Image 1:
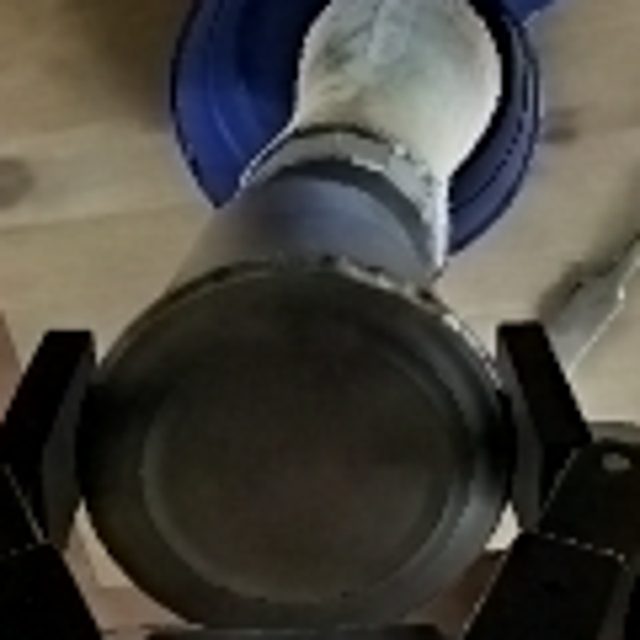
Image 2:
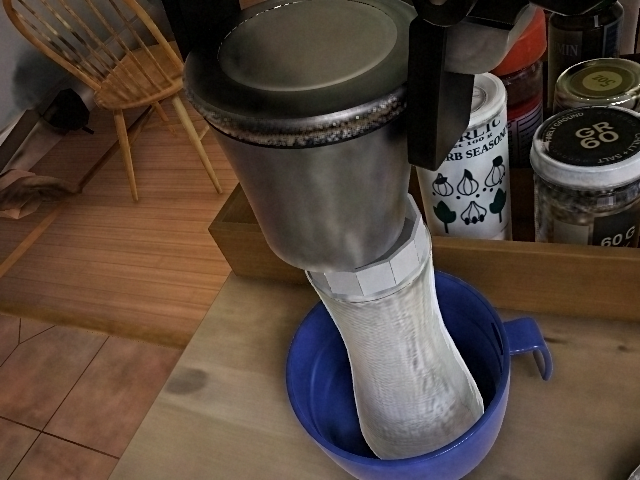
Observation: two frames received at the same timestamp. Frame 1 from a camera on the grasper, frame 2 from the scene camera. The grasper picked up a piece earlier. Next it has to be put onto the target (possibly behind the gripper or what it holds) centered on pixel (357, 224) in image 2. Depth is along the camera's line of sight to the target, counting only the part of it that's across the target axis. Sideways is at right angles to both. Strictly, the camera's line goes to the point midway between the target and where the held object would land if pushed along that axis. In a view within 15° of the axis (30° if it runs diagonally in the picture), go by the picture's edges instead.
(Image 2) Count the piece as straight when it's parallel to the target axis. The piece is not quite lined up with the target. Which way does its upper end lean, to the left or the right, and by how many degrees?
To the right, 8°

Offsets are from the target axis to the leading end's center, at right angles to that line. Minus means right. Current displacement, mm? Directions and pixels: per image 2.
7 mm

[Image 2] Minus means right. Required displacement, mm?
-7 mm

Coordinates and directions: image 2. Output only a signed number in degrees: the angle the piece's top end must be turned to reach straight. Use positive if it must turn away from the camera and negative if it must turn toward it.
6

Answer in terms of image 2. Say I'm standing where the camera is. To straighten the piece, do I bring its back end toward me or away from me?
Away

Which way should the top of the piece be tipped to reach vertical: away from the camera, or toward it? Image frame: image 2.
away
